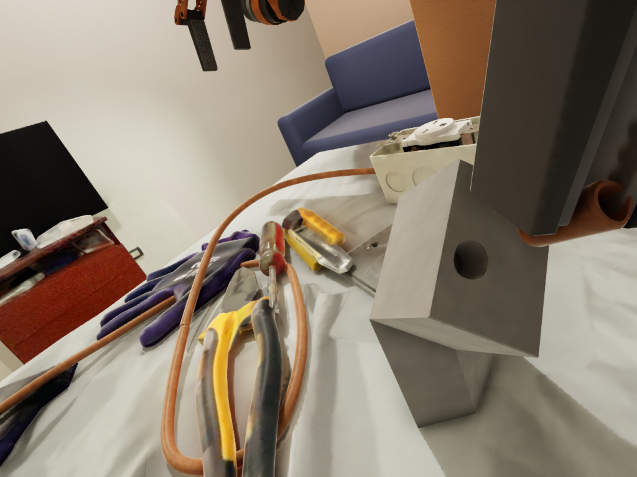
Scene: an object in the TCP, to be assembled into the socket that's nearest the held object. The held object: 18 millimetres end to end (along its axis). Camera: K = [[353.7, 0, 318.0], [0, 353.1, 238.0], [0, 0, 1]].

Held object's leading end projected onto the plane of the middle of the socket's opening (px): (462, 248)
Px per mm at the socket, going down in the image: 3.8
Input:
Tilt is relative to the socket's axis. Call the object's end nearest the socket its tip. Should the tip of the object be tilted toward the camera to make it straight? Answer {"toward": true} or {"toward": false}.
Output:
{"toward": true}
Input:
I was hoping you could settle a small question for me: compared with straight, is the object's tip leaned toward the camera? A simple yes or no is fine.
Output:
No
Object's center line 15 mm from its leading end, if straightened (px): (607, 205)
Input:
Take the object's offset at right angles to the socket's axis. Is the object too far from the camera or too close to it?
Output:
Too close to the camera, by 2 mm.
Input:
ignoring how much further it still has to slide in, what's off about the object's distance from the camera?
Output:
it's too close
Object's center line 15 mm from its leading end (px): (599, 206)
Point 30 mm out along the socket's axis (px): (580, 232)
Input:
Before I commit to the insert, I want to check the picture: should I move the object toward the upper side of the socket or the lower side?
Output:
Move it toward the lower side in the picture.
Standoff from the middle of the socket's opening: 22 mm
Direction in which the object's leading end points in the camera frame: [-0.17, 0.21, 0.96]
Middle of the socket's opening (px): (470, 259)
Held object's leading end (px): (532, 228)
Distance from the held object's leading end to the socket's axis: 4 mm
